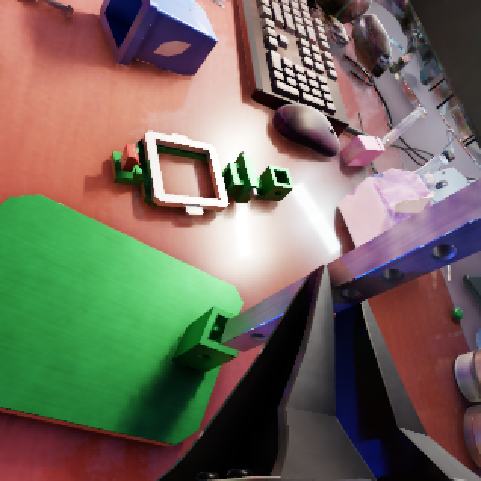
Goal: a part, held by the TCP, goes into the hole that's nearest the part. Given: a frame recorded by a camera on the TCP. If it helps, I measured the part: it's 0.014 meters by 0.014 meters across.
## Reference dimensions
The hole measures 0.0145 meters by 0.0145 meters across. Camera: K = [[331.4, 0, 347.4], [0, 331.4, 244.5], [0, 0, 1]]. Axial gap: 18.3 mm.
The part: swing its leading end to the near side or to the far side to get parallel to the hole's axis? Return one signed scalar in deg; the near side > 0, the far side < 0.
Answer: -4
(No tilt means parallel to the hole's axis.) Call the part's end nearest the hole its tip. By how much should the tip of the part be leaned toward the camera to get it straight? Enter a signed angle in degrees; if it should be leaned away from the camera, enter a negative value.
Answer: -4°
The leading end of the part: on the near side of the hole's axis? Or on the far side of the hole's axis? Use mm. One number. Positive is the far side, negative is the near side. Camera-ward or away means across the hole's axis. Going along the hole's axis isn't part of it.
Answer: -7.2
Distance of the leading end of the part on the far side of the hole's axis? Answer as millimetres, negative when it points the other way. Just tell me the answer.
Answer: -7.2
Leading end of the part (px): (233, 337)
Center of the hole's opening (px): (225, 331)
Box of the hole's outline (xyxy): [208, 314, 241, 348]
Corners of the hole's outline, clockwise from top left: (217, 314), (241, 324), (232, 348), (208, 339)
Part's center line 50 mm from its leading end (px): (289, 309)
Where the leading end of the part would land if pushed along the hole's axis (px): (219, 345)
